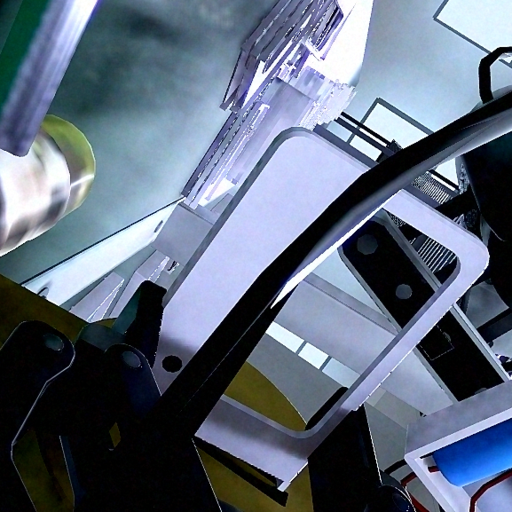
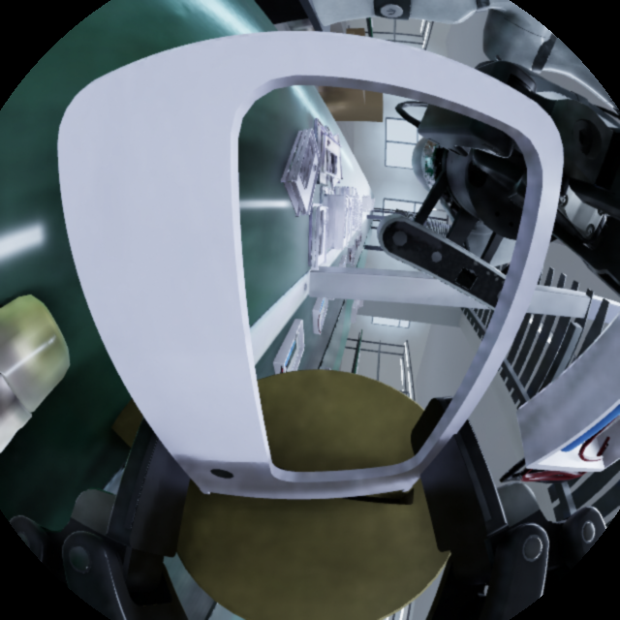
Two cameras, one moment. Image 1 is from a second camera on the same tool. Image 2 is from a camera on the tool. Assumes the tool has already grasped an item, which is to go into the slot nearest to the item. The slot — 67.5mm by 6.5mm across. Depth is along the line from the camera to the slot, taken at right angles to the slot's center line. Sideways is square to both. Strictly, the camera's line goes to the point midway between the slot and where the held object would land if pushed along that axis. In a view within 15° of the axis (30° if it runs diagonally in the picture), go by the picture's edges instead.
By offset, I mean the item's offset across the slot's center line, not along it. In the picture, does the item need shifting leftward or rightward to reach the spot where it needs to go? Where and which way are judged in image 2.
It needs shifting rightward.
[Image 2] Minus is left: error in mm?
-2.2 mm
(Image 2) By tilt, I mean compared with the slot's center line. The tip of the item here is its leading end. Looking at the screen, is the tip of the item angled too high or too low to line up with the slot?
Too low
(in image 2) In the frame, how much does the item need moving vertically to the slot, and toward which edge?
4.4 mm, toward the top edge
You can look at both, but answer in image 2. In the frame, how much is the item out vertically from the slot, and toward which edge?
4.4 mm, toward the bottom edge
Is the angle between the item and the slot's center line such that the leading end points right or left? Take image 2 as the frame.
left
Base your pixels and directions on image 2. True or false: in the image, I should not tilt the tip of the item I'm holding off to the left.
True
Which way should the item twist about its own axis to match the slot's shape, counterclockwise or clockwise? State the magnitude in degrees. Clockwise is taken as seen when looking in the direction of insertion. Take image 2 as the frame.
16° clockwise
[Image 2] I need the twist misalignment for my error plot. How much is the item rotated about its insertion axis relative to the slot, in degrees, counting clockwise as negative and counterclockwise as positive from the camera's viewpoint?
16°
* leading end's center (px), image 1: [193, 440]
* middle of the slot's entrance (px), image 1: [197, 437]
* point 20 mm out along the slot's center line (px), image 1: [228, 396]
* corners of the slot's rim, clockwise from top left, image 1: [113, 371], [288, 493], [284, 507], [105, 382]
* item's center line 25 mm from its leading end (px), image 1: [238, 384]
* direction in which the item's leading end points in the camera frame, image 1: [-0.53, 0.77, 0.37]
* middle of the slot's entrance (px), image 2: [313, 484]
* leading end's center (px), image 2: [306, 494]
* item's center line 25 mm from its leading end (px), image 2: [308, 463]
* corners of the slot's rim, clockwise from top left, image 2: [226, 451], [414, 487], [412, 504], [219, 465]
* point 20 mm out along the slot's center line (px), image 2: [312, 464]
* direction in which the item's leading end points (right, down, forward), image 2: [-0.03, 0.86, 0.51]
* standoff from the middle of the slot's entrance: 2.5 mm
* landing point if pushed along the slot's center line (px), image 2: [306, 496]
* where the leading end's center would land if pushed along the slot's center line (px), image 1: [189, 445]
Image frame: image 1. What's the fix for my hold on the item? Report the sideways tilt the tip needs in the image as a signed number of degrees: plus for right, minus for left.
2°
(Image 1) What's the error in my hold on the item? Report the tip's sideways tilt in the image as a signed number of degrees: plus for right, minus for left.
-2°
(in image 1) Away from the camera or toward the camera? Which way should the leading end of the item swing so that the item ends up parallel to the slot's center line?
away
